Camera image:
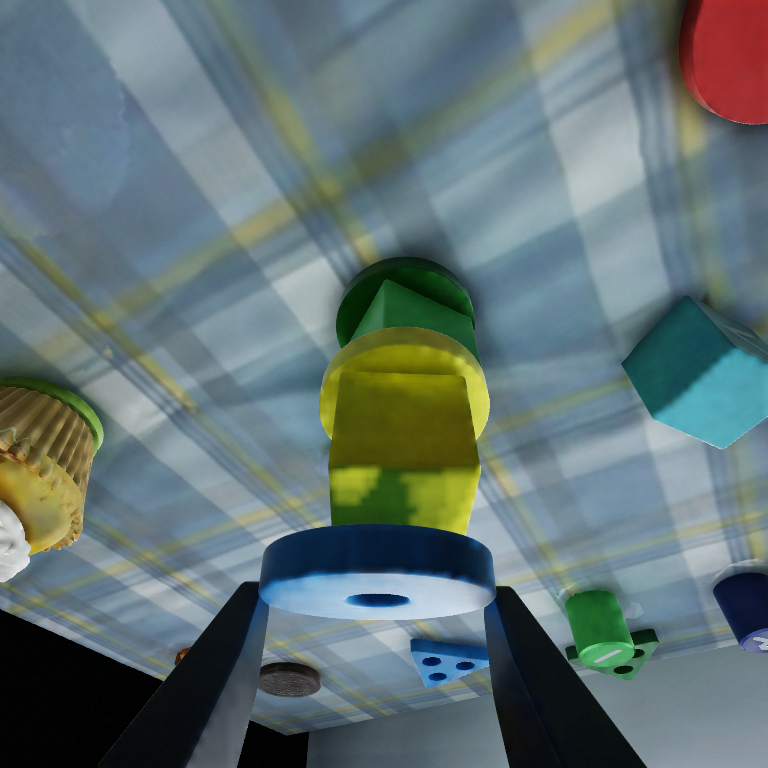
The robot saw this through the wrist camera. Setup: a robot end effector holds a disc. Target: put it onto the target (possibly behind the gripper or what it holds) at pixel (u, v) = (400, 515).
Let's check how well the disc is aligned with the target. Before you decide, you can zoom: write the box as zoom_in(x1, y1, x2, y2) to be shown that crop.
zoom_in(250, 370, 610, 730)
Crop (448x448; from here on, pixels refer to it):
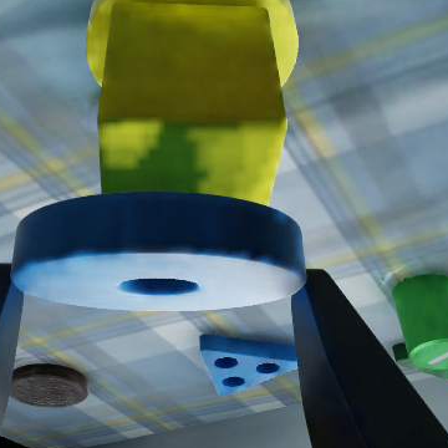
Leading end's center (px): (159, 235)
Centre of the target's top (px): (187, 181)
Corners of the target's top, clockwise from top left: (95, 118), (291, 126), (263, 233), (99, 227)
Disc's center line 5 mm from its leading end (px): (158, 268)
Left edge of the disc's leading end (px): (19, 234)
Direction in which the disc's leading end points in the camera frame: [0.01, -0.83, 0.55]
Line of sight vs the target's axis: 54 deg
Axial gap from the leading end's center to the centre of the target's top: 10.2 mm
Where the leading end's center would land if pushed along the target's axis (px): (160, 181)
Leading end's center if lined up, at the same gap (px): (188, 235)

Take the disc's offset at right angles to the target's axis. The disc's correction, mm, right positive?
4.5 mm

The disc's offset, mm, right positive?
-4.5 mm

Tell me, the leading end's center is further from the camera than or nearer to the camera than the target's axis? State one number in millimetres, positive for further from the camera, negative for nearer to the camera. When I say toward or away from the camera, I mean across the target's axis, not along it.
0.0

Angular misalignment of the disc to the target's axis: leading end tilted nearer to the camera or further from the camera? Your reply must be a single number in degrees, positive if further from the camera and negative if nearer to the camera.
-17
